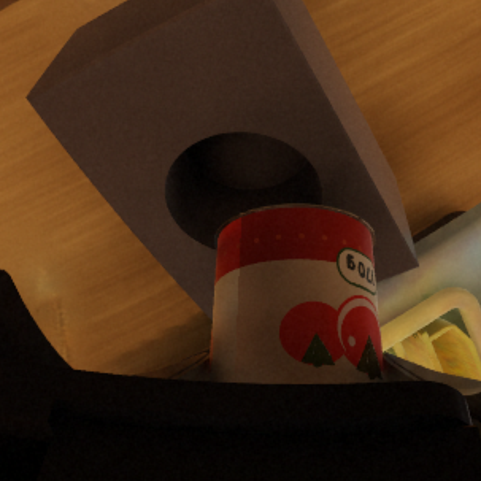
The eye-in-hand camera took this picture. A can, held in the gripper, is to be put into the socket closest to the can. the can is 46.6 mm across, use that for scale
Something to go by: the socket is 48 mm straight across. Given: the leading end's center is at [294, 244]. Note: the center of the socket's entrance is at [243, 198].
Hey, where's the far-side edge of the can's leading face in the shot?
[291, 276]

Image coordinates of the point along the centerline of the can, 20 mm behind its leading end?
[295, 308]

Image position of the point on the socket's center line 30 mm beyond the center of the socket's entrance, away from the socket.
[238, 269]

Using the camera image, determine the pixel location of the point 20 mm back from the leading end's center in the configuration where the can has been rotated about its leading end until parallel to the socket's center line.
[296, 295]

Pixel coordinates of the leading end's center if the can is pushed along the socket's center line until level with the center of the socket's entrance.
[293, 213]

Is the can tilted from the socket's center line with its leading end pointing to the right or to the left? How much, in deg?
left, 0.1°

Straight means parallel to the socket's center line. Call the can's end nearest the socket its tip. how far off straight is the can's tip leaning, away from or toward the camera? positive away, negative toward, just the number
-19.4°

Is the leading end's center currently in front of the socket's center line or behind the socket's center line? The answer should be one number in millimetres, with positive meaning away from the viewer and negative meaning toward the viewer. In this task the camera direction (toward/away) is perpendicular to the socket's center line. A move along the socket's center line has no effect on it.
5.6

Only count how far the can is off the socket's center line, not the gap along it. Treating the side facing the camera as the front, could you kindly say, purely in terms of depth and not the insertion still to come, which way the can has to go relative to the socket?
Toward the front
